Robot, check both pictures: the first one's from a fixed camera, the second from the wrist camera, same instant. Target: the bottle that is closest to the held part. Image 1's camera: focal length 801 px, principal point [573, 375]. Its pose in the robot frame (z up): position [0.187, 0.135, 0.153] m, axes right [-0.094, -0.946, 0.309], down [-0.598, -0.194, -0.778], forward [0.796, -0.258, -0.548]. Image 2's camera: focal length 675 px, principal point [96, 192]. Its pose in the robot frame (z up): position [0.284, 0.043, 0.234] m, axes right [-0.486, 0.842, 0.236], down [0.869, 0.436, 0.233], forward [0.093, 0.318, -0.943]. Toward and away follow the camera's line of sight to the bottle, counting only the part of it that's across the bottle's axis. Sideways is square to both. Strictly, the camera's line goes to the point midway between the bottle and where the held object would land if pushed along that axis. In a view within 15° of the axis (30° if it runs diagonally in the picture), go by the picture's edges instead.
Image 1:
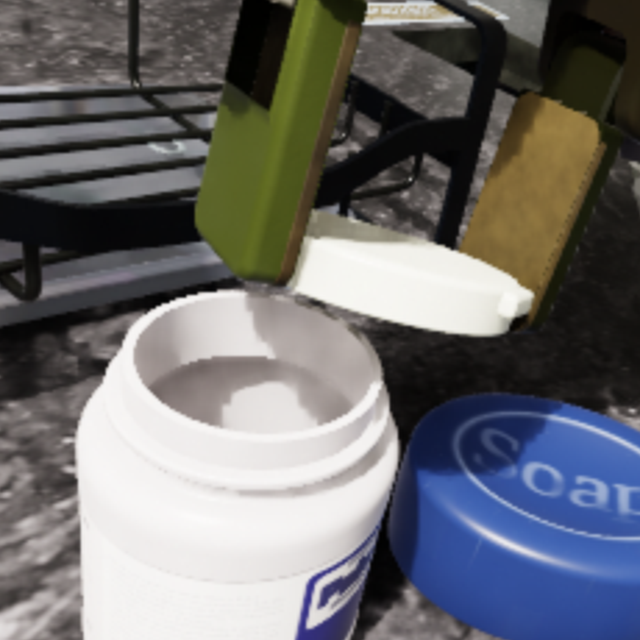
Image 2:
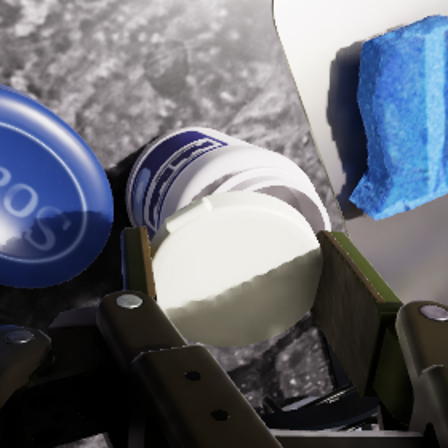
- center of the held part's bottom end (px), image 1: [377, 289]
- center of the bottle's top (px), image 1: [260, 358]
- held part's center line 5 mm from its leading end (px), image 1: [385, 259]
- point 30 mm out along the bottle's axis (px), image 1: [281, 179]
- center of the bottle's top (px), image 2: [270, 245]
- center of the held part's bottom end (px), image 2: [230, 263]
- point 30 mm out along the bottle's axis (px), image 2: [332, 285]
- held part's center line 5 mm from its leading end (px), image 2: [233, 275]
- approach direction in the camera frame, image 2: [-0.24, -0.23, 0.94]
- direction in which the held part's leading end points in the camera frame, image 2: [0.01, -0.51, 0.86]
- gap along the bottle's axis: 11.3 mm
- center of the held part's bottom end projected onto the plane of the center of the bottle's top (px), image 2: [212, 249]
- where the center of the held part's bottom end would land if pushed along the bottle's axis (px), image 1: [365, 346]

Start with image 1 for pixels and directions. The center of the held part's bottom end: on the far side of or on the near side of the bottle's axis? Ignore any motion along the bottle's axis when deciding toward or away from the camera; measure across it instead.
far side

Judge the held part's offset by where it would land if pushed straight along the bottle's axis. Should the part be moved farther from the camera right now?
No

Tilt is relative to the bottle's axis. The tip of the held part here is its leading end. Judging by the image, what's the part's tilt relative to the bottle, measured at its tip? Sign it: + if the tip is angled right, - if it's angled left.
-5°

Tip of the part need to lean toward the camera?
No

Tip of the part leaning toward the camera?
Yes

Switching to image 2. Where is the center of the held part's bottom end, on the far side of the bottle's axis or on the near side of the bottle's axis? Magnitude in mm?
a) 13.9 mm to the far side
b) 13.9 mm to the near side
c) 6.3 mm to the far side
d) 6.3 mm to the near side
b

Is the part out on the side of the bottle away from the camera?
No
